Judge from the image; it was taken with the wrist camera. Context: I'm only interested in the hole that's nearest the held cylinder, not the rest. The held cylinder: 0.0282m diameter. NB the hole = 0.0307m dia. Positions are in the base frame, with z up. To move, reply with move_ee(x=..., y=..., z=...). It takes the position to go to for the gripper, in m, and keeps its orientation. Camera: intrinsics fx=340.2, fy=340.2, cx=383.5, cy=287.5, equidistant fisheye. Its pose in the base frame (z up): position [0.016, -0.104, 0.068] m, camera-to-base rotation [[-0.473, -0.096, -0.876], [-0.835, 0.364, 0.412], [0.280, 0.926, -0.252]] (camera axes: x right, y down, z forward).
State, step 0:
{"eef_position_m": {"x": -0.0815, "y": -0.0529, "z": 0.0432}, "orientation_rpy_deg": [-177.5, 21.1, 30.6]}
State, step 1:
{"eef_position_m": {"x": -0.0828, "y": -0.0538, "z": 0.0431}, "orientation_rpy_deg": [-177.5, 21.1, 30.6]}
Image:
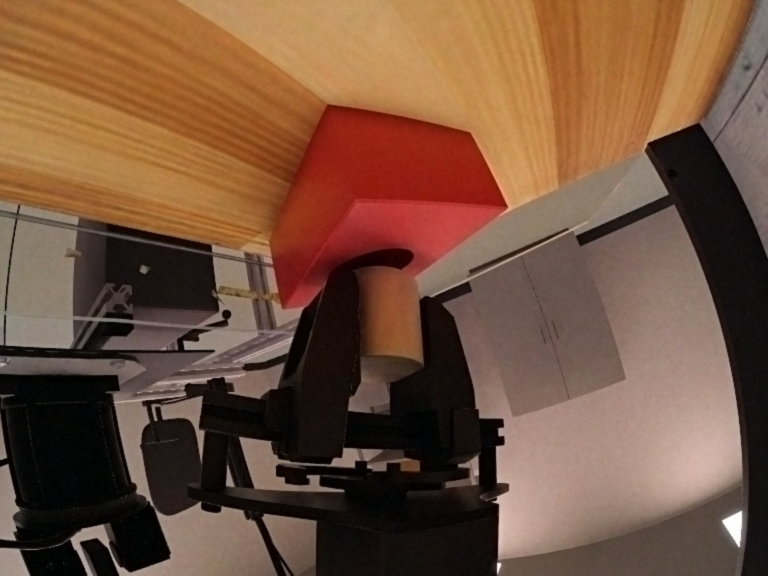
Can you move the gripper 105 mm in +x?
move_ee(x=0.0222, y=-0.0538, z=0.0431)
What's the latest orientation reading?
[-177.5, 21.1, 30.6]
